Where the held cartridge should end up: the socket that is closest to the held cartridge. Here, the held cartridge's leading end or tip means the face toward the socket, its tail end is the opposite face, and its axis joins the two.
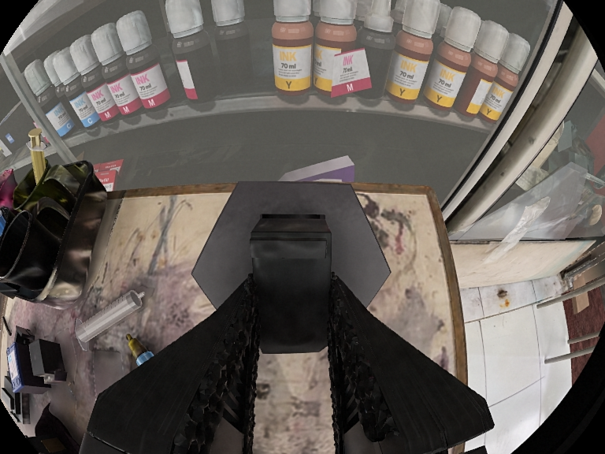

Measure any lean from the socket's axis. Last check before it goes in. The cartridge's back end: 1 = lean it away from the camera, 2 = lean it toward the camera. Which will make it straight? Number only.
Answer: 2

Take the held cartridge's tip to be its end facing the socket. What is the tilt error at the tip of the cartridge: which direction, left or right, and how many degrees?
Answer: Right, 6°

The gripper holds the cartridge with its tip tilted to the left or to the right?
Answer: The tip is tilted to the right.
